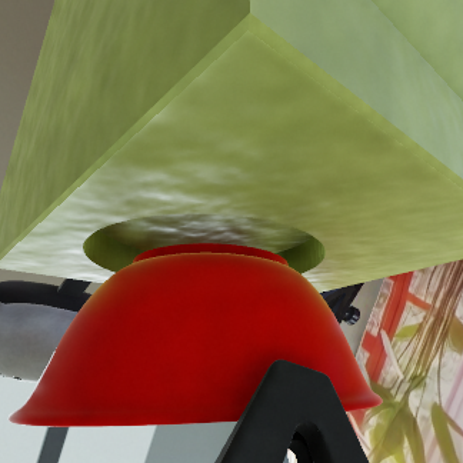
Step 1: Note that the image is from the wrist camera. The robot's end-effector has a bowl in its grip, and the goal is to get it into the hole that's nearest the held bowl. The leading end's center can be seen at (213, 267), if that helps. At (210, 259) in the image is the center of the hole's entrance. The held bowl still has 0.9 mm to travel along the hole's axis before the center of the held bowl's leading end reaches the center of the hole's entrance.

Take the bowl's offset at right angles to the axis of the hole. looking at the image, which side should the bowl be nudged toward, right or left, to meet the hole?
left
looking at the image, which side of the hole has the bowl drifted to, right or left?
right
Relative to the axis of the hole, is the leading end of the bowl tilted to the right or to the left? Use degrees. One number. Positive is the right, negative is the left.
0
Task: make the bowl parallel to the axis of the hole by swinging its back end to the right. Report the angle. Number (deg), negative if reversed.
0
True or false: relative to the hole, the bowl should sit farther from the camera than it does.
False
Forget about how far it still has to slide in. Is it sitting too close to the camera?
No
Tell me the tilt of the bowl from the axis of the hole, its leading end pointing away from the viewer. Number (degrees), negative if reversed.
-1
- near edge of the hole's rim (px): (211, 213)
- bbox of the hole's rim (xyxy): [84, 213, 324, 286]
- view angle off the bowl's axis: 75 degrees
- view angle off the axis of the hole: 73 degrees
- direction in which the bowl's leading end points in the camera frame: [-0.03, -0.97, 0.25]
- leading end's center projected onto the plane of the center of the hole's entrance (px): (213, 265)
